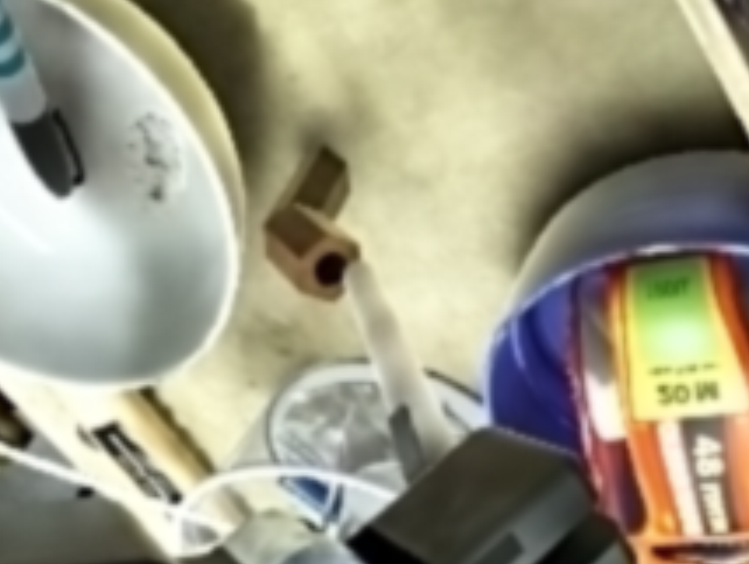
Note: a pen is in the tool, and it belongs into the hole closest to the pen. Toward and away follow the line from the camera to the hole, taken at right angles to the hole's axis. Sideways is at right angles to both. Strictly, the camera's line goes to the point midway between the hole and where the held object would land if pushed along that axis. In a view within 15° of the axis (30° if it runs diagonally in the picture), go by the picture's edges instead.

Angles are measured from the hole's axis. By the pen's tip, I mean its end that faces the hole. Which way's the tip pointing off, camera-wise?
Away from the camera.
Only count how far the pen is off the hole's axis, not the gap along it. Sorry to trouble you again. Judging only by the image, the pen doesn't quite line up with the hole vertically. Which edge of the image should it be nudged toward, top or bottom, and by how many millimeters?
Bottom, 3.4 mm
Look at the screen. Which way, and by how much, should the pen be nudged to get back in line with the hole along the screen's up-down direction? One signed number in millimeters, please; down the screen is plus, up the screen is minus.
+3.4 mm
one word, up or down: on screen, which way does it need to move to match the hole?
down
